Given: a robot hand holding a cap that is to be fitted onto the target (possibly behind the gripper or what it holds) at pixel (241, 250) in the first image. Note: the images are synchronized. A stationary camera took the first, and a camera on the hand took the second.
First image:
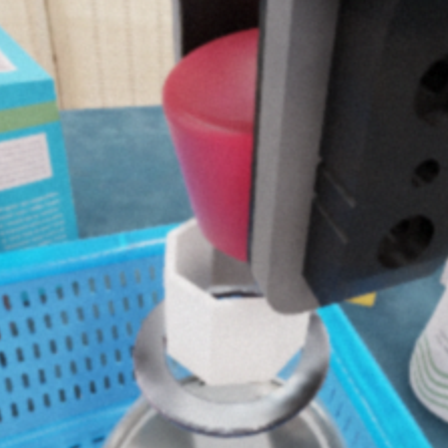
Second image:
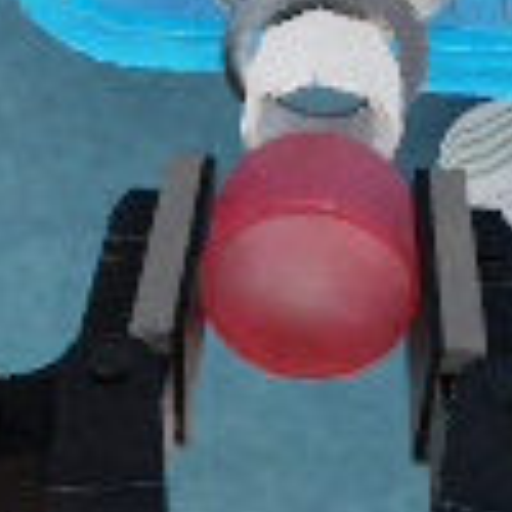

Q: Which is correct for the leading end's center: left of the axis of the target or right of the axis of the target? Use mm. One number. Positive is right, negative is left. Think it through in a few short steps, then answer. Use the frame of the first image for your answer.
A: Leading end at (292,192), target at (241,250)
Gap along the axis ≈ 9.9 mm
Pushed straight on, it lands at (286,242)
Its miss has a component of 43.8 px right
Scale that way ≈ 6.34 px/mm
Offset = 43.8 / 6.34 = 6.9 mm
Answer: 6.9

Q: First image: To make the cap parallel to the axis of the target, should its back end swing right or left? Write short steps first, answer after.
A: Leading end at (292,192)
10 mm back along its center line: (285,137)
If it were straight, that would be at (300,134)
The difference has a component of 14.1 px left
At about 7.15 px/mm, that's 14.1 / 7.15 = 2.0 mm
Its back end leans asin(2.0 / 10) = 12° that way, so its leading end points right
Answer: Right

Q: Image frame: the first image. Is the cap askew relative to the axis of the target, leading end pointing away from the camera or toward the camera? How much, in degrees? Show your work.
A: If it were straight, the cap would be seen about 56° from end-on
It's seen about 50° from end-on
Its back end leans 56 - 50 = 6° toward the camera, so its leading end points away from the camera
Answer: Away, 6°

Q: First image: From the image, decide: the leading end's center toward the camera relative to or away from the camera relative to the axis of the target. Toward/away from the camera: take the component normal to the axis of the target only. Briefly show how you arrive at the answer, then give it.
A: The first image: leading end at (292,192), target at (241,250)
The second image: leading end at (313,220), target at (320,139)
Let g be the gap along the axis, d the offset away from the first image's camera, and s the offset to the right in the first image
s ≈ 6.9 mm
In the first image it looks 9.1 mm out along the axis: 0.75 g + 0.66 d - 0.04 s = 9.1
In the second image it looks -0.3 mm across the axis (right is positive): 0.91 d - 0.42 s = -0.3
Solving: g = 10.0 mm, d = 2.9 mm
Answer: Away
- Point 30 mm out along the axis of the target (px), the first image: (253,67)
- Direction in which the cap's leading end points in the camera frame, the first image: [0.06, 0.77, 0.63]
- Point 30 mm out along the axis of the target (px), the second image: (312,281)
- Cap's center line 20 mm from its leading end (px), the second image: (307,293)
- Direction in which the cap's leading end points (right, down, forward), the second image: [0.10, -0.47, 0.88]
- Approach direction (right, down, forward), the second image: [0.09, -0.65, 0.75]
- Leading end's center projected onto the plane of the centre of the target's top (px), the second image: (316,176)

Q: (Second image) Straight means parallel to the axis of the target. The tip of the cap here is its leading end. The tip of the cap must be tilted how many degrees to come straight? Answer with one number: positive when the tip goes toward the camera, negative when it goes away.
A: +13°

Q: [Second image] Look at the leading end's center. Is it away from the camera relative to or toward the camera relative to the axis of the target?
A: Away

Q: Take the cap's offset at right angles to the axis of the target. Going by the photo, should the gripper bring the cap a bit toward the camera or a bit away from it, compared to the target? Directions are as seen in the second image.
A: A bit toward the camera, 7.5 mm.
